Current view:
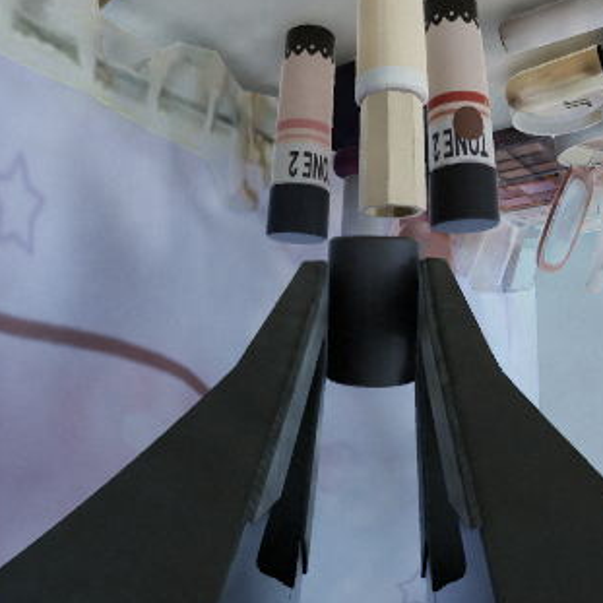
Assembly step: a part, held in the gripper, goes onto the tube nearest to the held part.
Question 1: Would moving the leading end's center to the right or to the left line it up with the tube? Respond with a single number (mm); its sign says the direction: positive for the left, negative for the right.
-3.7
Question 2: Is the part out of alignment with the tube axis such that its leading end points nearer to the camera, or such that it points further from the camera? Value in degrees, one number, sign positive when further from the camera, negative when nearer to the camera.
-8
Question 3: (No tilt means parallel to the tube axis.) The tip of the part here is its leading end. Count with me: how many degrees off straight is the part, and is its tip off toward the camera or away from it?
8 degrees, toward the camera.
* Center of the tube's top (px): (392, 212)
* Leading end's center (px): (374, 238)
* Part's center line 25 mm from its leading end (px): (372, 359)
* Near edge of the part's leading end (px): (373, 235)
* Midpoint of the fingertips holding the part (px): (373, 277)
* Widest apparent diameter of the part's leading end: 92 px
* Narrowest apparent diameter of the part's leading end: 6 px
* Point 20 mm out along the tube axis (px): (392, 305)
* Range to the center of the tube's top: 11.3 cm
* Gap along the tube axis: 6.5 mm
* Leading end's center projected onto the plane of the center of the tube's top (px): (374, 207)
